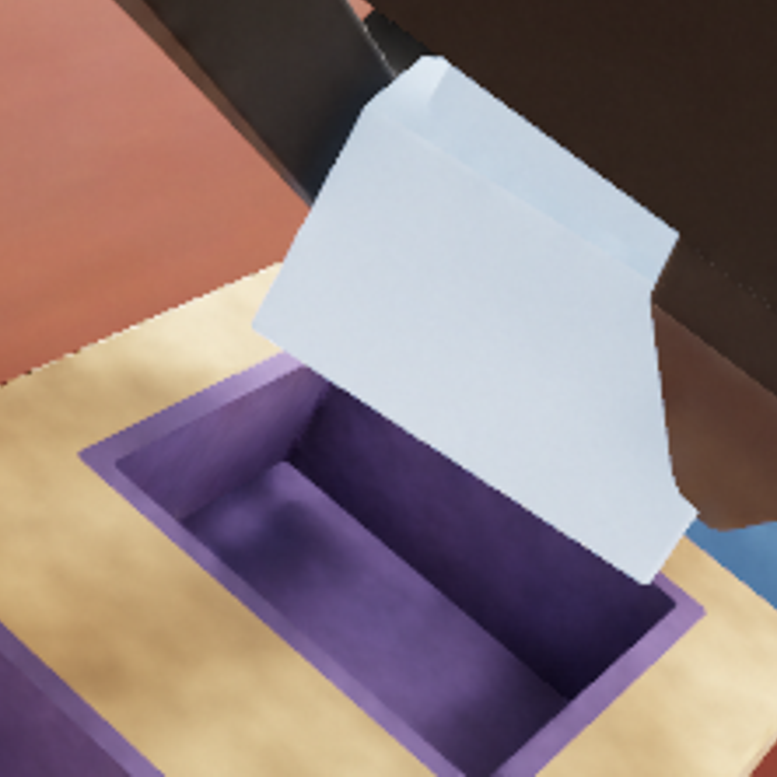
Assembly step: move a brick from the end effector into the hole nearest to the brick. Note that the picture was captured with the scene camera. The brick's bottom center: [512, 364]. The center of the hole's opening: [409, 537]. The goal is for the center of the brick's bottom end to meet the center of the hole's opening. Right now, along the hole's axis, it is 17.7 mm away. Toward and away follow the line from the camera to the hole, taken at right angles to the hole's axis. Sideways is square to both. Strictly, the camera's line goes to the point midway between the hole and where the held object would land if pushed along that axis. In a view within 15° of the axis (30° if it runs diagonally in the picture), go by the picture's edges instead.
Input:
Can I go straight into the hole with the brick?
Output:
Not yet. Twist the brick 11° clockwise, as seen from its rear end. Then push it straight in.
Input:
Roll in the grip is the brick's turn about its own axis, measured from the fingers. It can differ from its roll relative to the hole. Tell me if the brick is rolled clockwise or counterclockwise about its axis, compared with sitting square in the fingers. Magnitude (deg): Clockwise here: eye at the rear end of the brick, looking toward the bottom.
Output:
counterclockwise, 12°
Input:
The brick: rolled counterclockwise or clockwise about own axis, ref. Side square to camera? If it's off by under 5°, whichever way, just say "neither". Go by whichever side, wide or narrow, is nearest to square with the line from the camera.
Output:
neither
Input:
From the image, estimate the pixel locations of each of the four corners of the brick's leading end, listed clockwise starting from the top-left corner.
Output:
[246, 327], [401, 181], [743, 397], [646, 588]
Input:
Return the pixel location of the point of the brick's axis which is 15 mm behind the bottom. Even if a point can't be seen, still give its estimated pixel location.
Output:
[609, 204]
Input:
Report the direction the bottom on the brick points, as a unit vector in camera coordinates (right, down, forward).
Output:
[-0.41, 0.78, 0.47]
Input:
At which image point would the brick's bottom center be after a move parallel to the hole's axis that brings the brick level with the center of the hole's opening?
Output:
[406, 535]
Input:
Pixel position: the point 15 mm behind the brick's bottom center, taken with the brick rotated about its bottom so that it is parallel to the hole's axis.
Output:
[610, 205]
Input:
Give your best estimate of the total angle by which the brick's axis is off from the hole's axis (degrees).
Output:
0°
